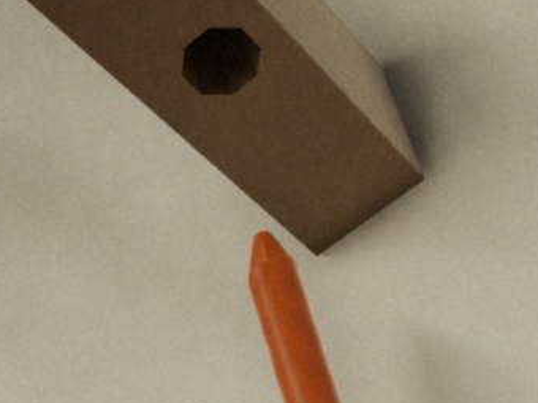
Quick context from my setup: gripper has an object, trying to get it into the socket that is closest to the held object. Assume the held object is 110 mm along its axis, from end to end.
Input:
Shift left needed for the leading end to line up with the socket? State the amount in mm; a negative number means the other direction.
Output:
-1.7
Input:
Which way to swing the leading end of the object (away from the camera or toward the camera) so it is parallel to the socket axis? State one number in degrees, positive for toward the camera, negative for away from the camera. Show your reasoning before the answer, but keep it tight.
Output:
Leading end at [262, 237]
20 mm back along its center line: [300, 364]
If it were straight, that would be at [296, 349]
The difference has a component of 16.5 px away from the camera
At about 5.24 px/mm, that's 16.5 / 5.24 = 3.1 mm
Its rear end leans asin(3.1 / 20) = 9° that way, so its leading end points toward the camera
Final answer: -9
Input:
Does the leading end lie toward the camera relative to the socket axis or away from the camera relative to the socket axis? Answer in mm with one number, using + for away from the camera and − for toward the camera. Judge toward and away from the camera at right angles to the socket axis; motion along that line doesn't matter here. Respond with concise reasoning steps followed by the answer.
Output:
Leading end at [262, 237], socket at [221, 61]
Gap along the axis ≈ 27.1 mm
Pushed straight in, it lands at [220, 102]
Its miss has a component of 38.7 px away from the camera
Scale that way ≈ 6.0 px/mm
Offset = 38.7 / 6.0 = 6.4 mm
Final answer: 6.4
